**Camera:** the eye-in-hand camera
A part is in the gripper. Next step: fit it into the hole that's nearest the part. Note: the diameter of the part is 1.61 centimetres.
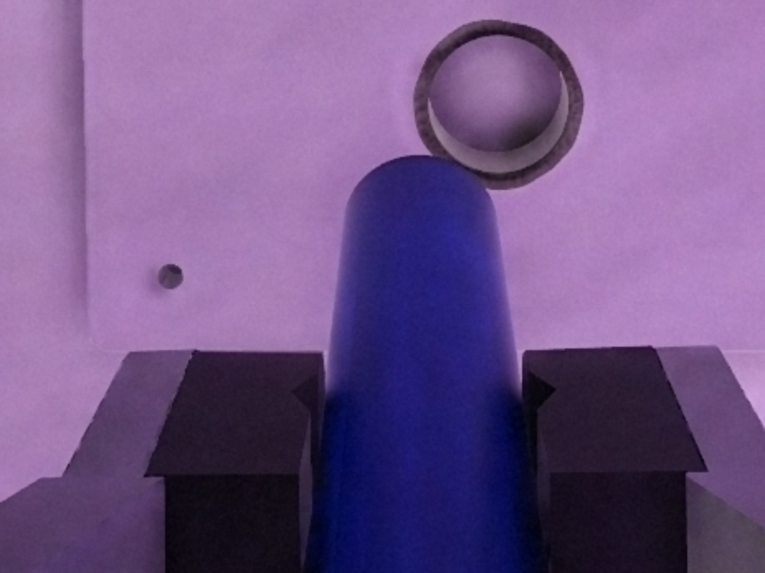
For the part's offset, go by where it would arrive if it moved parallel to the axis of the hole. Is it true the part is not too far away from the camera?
No

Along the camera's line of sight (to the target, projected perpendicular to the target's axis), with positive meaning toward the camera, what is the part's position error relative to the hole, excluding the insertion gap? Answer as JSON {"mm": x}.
{"mm": -1.7}

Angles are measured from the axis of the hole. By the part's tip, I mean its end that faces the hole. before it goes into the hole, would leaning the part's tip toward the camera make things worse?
yes

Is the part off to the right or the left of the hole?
It's off to the left.

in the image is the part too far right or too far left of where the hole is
too far left
